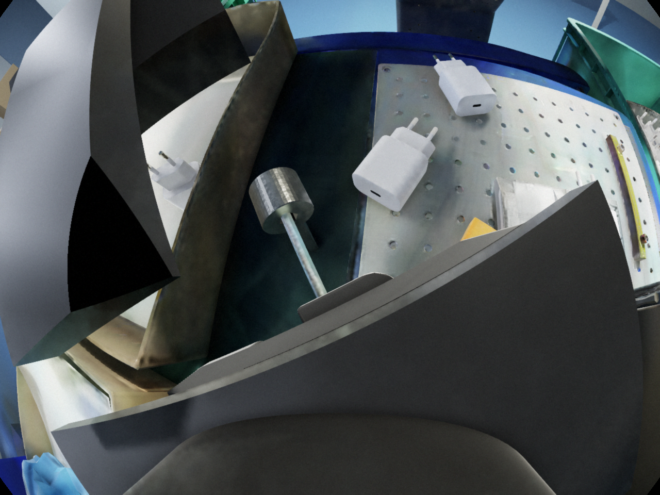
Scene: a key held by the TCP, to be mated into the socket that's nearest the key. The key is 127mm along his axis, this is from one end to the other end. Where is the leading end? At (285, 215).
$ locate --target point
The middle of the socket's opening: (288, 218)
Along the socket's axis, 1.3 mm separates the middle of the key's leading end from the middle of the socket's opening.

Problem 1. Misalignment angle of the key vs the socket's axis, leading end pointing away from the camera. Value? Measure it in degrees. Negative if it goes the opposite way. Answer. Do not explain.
-2
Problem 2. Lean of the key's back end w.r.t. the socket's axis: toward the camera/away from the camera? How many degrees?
2° away
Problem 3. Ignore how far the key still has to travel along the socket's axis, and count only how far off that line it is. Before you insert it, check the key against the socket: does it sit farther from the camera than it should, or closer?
Closer
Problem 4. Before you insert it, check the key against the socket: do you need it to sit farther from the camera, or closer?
Farther
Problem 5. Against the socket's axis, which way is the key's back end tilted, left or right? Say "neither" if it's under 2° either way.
neither
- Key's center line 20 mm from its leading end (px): (300, 248)
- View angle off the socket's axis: 62°
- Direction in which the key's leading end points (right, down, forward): [-0.42, -0.86, 0.30]
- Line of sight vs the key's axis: 63°
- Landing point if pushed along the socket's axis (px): (284, 213)
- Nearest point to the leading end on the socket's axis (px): (289, 220)
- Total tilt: 2°
